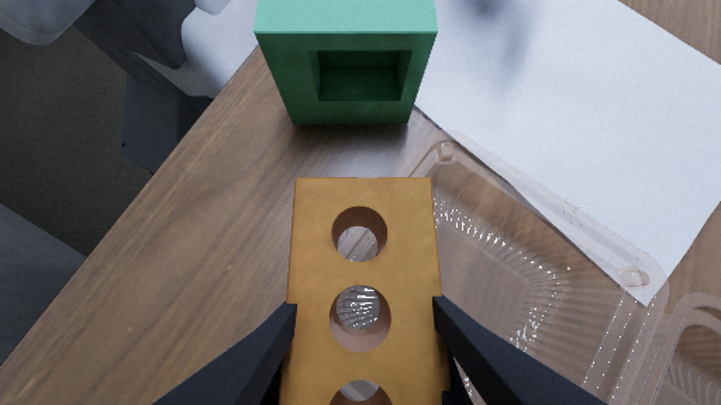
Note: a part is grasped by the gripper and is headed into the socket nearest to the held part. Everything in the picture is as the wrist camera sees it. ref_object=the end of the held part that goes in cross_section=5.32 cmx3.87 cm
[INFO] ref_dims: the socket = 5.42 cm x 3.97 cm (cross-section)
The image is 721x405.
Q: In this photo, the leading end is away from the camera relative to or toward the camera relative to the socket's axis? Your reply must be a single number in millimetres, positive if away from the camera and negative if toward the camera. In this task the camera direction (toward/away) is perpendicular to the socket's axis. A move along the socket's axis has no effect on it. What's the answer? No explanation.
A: -13
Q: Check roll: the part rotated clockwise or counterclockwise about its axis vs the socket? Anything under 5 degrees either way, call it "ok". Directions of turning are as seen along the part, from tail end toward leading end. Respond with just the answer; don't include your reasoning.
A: ok
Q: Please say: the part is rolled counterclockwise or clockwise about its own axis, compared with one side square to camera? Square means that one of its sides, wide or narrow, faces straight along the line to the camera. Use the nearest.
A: clockwise
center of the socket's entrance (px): (359, 78)
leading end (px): (361, 192)
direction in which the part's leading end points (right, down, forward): [-0.01, -0.96, 0.29]
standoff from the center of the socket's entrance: 75 mm
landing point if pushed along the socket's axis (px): (359, 61)
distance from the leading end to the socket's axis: 13 mm
